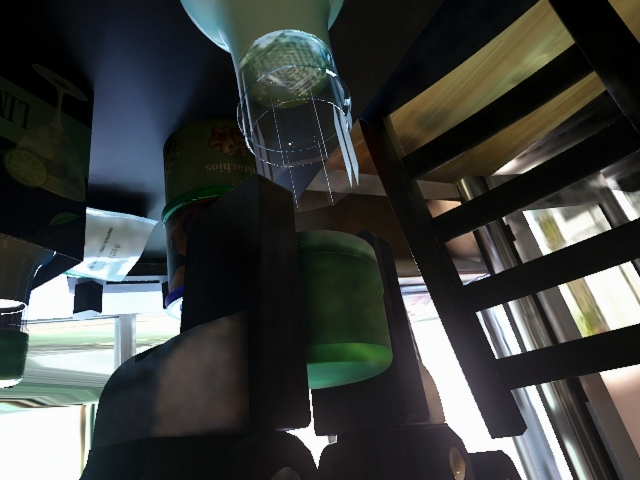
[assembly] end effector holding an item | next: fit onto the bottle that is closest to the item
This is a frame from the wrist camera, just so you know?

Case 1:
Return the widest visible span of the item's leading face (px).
136

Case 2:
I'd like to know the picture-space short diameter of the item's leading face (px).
61

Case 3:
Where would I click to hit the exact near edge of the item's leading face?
(299, 230)

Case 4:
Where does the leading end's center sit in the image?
(308, 264)

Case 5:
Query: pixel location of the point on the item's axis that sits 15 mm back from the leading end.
(316, 343)

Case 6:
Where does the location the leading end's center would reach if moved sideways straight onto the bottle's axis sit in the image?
(326, 257)

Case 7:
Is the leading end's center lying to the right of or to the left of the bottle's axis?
left

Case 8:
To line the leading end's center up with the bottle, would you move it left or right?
right

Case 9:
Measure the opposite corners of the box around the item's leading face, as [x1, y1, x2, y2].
[239, 228, 374, 291]

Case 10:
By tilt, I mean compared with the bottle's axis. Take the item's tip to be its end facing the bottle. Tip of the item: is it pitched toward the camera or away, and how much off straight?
Away, 6°

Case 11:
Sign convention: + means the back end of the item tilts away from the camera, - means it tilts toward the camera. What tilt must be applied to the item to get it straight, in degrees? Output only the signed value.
+6

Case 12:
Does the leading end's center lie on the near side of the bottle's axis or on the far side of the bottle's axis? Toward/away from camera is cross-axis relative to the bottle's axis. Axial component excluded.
far side

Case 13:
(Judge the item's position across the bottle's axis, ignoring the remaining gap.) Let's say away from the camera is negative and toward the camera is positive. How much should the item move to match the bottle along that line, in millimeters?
+1.7 mm

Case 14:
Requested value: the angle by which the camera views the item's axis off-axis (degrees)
64

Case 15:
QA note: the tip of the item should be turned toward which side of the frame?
Left

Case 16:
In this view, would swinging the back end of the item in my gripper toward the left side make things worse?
Yes

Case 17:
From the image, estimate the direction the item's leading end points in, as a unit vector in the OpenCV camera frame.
[-0.11, -0.86, 0.49]

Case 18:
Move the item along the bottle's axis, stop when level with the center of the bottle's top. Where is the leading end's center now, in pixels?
(294, 194)

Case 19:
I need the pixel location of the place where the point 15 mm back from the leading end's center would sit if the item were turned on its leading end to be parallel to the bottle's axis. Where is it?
(323, 344)
